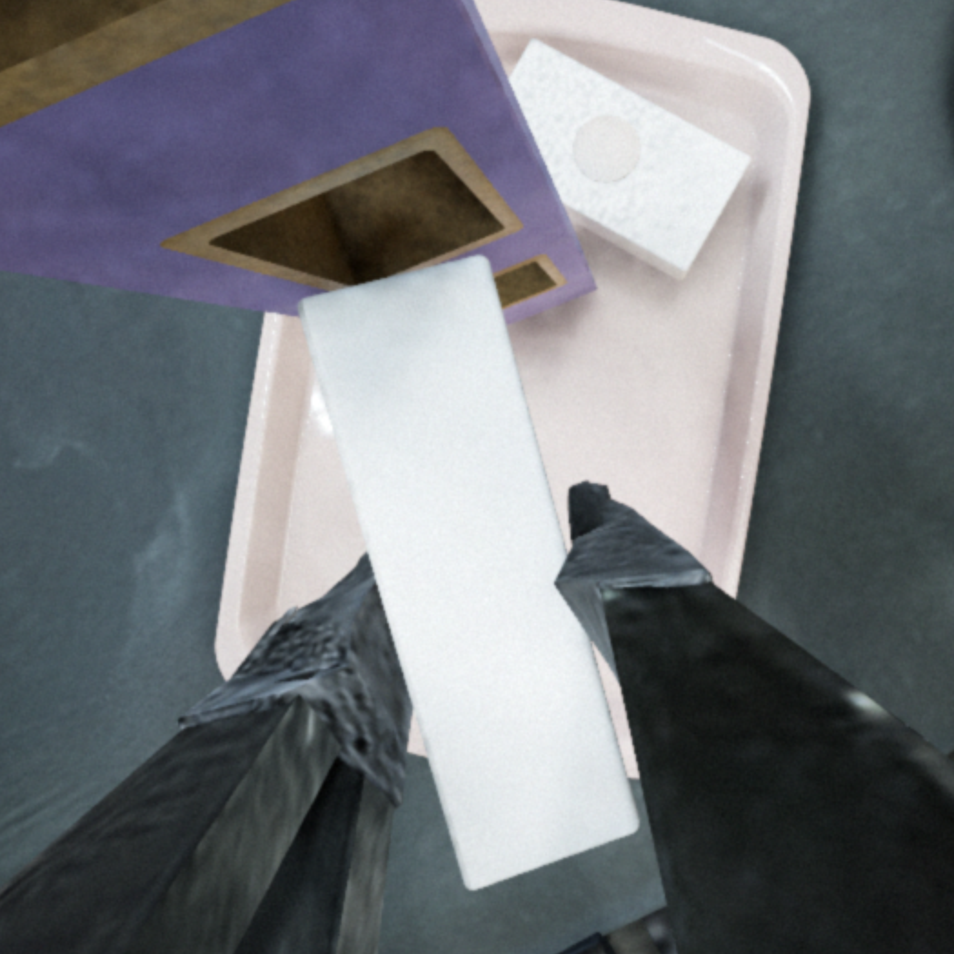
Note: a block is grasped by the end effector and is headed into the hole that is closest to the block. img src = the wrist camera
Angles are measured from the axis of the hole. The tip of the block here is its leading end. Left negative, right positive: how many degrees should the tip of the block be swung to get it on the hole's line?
-5.3°

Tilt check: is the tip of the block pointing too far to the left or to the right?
right

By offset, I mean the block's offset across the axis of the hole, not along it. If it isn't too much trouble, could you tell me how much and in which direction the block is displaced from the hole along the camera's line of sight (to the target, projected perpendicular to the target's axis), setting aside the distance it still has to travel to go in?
6.9 mm away from the camera

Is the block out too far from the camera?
Yes

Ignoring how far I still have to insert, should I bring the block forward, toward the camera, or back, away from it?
I should bring it forward.

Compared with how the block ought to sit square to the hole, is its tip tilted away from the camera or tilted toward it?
Toward it

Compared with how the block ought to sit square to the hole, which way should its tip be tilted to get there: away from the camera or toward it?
Away from the camera

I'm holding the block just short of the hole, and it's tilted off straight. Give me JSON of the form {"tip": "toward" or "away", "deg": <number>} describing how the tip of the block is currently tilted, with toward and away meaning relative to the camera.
{"tip": "toward", "deg": 8.0}
